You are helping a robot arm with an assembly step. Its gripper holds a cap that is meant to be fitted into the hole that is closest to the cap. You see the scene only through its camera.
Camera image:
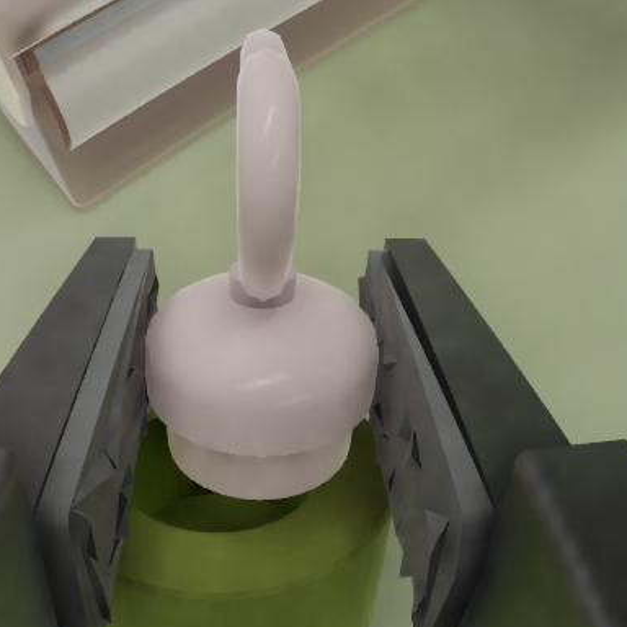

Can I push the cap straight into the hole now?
No. Swing the cap's back end 4 degrees away from the viewer, pivoting on its leading end. Shift the cap 4.4 mm to the left and 3.0 mm away from the viewer. Then guide it straight in.
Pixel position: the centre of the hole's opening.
(218, 461)
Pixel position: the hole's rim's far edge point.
(220, 404)
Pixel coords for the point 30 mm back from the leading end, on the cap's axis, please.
(264, 150)
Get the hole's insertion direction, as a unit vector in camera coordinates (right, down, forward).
[0.01, 0.94, 0.33]
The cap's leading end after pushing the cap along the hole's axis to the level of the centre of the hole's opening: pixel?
(258, 478)
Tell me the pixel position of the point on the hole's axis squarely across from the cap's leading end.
(217, 420)
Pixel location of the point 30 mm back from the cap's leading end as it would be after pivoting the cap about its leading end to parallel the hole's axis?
(262, 145)
